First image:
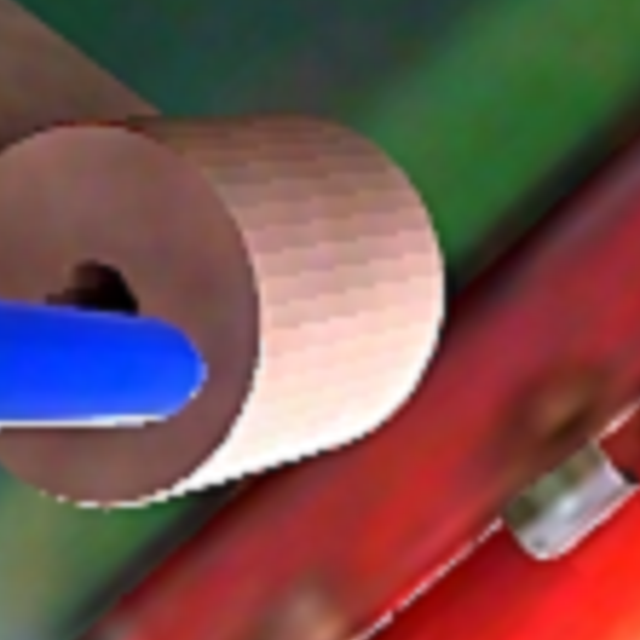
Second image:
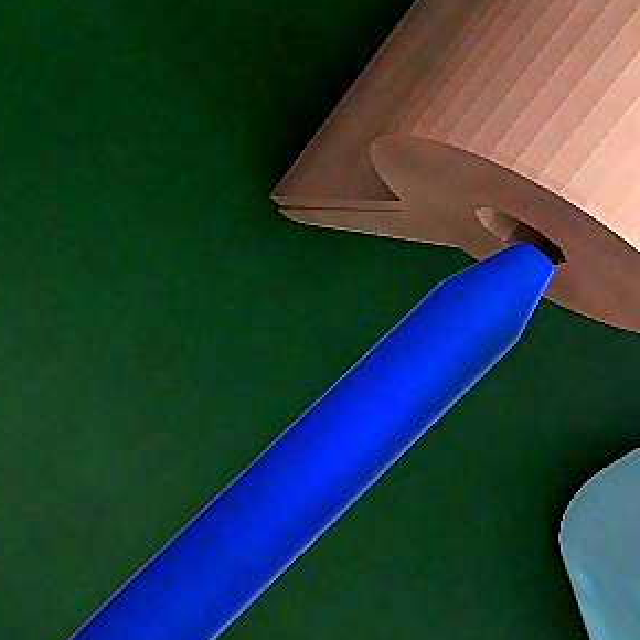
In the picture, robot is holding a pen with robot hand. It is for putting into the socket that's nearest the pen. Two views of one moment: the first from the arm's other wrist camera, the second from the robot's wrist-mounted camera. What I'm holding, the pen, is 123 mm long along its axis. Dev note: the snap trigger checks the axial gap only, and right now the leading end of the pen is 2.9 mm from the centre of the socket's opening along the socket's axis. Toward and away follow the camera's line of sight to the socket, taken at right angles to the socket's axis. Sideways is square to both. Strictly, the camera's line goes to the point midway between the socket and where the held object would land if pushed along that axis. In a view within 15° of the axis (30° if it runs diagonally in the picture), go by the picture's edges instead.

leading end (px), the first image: x=184, y=370
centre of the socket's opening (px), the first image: x=90, y=313
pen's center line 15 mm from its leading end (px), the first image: x=77, y=366
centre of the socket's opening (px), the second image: x=520, y=236
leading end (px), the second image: x=535, y=255
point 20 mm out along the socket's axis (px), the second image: x=344, y=451
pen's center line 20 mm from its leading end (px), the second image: x=316, y=468
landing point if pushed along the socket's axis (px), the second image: x=565, y=219
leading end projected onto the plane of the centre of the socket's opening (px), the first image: x=204, y=366
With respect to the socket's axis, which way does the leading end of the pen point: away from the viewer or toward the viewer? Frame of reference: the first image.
away
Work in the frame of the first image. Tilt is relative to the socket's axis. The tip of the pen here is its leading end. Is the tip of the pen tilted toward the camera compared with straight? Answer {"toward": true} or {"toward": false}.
{"toward": false}
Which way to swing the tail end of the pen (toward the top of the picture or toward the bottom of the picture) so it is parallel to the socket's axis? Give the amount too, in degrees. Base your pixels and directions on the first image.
6° down
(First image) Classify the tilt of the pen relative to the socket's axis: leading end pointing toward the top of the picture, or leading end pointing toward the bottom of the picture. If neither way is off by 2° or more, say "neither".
down
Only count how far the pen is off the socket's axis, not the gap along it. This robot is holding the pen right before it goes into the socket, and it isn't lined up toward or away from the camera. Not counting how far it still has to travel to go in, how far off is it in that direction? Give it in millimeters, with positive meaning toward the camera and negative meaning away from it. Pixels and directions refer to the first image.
+8.0 mm
